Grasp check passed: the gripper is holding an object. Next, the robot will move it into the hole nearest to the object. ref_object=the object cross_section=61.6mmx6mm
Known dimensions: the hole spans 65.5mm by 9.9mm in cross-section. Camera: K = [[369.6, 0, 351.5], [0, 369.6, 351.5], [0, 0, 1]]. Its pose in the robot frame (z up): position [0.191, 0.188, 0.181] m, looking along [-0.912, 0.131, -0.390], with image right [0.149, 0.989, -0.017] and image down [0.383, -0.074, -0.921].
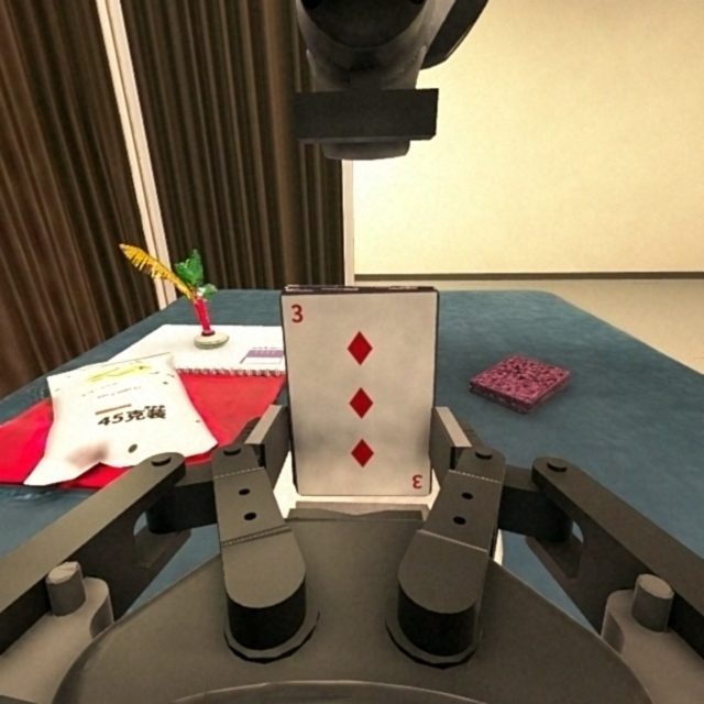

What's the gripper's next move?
Swing the object's upper end 6° towards the camera, pivoting on its lower end. Shift the object 4 mm away from the camera. Then guide it straight in.
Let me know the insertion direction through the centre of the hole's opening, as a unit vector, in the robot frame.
[0.00, 0.00, -1.00]
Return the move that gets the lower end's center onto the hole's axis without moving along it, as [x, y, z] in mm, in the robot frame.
[-3.5, 1.1, 0.0]
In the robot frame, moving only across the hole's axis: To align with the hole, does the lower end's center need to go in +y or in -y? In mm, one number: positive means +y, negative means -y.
+1
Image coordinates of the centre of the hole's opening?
(362, 510)
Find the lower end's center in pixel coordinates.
(361, 492)
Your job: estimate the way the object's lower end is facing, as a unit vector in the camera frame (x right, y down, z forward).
[0.02, 0.96, 0.29]
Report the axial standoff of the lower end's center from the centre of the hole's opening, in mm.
14 mm
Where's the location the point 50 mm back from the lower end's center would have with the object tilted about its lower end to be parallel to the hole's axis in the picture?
(360, 394)
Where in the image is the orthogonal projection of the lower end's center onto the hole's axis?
(362, 486)
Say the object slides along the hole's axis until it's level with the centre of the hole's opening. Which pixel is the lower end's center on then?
(361, 516)
